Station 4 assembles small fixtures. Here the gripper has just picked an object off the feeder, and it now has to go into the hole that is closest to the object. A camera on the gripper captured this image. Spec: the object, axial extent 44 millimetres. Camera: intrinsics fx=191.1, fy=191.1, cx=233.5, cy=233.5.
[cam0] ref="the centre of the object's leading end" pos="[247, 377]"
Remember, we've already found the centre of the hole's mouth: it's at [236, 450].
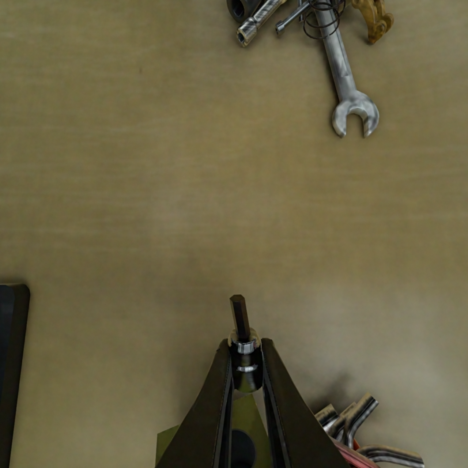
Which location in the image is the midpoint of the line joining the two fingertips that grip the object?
[246, 347]
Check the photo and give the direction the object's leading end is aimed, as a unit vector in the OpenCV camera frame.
[0.10, 0.95, 0.29]
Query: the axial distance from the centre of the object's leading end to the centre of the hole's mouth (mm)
29.0
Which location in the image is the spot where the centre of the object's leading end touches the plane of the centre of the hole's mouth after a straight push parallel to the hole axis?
[252, 418]
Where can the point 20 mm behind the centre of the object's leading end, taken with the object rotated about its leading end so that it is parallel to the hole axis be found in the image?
[242, 344]
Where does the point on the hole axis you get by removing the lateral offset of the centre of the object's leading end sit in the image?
[228, 408]
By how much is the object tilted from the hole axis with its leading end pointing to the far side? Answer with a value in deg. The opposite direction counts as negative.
-0.5
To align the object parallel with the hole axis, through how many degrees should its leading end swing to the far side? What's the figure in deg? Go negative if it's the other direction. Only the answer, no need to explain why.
+0.5
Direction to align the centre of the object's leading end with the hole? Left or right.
left
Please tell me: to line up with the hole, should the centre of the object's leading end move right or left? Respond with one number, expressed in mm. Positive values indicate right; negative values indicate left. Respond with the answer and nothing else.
-10.3
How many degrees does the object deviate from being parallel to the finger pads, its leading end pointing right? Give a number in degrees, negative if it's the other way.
+3.3
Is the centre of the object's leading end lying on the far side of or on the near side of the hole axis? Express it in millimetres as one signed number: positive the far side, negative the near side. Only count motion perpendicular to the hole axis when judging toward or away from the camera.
+10.2
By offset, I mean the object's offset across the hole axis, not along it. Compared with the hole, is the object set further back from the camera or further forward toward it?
Further back
